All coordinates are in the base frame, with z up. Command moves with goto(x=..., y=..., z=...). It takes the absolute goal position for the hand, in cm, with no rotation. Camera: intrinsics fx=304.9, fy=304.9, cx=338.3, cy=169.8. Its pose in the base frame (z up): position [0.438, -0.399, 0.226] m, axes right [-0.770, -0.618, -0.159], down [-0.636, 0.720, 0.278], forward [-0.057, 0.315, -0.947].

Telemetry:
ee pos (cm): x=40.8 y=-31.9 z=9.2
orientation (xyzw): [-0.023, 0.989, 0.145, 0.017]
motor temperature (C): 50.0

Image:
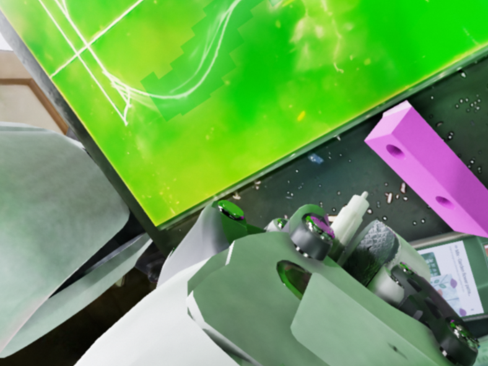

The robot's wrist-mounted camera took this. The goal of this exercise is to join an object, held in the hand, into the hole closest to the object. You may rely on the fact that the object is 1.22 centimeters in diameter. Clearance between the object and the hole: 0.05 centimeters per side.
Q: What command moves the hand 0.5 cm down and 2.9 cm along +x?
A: goto(x=43.7, y=-31.9, z=8.7)
